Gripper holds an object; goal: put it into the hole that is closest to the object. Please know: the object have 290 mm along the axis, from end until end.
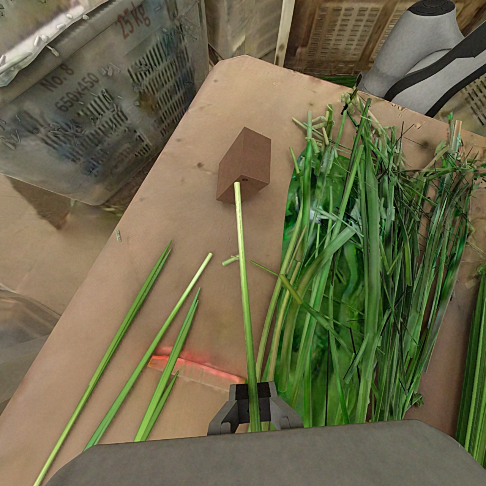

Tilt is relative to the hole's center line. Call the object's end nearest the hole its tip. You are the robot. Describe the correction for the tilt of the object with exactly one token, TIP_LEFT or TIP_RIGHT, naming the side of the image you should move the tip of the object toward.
TIP_RIGHT

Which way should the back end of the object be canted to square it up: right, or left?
It should be canted left.

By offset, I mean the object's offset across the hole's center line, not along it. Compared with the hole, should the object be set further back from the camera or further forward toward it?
Further back

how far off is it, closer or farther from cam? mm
closer, 5 mm

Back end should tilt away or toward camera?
toward

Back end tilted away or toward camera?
away
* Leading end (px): [236, 181]
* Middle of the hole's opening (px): [244, 180]
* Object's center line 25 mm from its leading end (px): [238, 209]
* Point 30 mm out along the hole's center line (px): [242, 211]
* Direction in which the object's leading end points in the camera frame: [-0.07, -1.00, 0.07]
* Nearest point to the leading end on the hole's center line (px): [244, 185]
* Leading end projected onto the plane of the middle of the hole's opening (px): [237, 176]
